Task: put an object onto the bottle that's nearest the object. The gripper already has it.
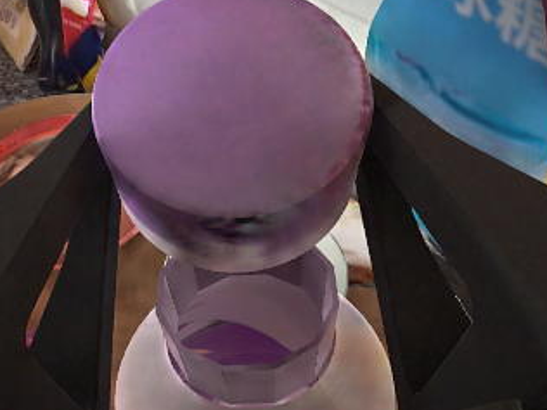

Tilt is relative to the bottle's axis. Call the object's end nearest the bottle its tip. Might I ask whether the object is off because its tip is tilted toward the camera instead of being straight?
No
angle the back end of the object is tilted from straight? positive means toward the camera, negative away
+18°
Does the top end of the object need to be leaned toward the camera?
No
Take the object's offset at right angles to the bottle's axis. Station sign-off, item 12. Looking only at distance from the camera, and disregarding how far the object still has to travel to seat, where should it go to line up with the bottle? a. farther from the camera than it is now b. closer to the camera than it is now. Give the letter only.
b
